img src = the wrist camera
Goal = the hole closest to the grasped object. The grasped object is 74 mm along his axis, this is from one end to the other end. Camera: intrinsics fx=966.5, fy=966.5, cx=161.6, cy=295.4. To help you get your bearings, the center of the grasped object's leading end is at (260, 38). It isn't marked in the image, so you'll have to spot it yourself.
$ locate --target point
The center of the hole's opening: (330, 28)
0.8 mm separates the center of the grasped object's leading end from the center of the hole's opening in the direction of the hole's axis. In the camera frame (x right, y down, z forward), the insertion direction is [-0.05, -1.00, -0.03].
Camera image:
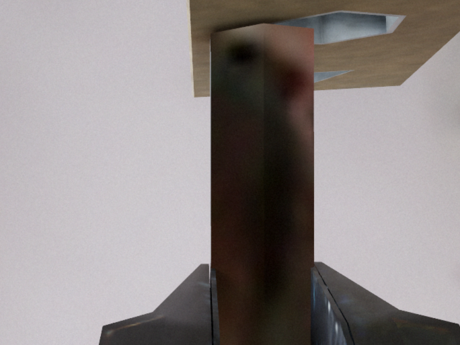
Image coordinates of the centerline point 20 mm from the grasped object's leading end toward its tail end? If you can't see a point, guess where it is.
(265, 187)
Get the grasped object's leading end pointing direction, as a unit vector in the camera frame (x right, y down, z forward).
[-0.04, -1.00, 0.01]
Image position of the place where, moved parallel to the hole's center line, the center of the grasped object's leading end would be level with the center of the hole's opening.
(260, 32)
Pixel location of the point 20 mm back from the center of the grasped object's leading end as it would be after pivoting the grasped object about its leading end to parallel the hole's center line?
(267, 187)
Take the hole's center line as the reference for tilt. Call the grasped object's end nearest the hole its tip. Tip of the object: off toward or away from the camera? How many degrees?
Away, 2°
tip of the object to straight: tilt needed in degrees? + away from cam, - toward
-2°
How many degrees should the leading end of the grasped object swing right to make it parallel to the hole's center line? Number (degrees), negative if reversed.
0
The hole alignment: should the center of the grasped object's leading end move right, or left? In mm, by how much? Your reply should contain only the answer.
9 mm right
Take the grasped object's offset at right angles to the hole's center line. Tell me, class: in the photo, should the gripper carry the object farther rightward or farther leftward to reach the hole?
It should carry it farther rightward.
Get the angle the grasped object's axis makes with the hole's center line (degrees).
2
